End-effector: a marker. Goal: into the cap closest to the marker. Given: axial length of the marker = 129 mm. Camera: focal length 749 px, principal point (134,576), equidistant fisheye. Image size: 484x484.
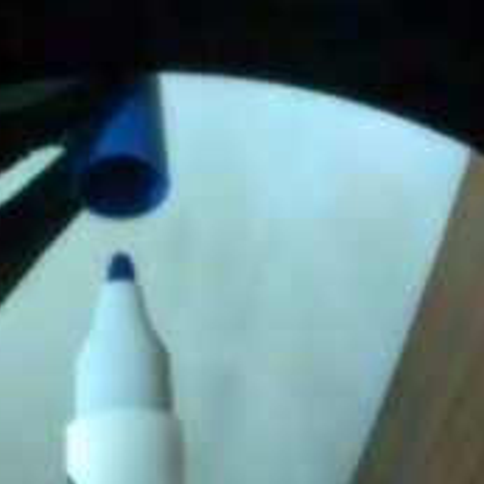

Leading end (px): (120,253)
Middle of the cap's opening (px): (120,186)
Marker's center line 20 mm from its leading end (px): (123,376)
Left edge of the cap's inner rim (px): (76,187)
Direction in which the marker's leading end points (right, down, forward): [-0.03, -0.99, 0.16]
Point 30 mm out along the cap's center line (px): (120,334)
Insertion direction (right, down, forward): [-0.01, -0.95, 0.32]
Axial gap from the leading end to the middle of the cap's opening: 15 mm
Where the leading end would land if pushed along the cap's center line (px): (121,189)

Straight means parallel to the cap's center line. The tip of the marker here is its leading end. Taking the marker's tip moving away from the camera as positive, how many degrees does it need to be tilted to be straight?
9°

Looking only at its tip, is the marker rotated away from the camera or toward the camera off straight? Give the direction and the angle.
Toward the camera, 9°

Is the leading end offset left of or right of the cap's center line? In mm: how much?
0 mm

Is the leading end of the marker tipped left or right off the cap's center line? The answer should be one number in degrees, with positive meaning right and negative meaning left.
-1
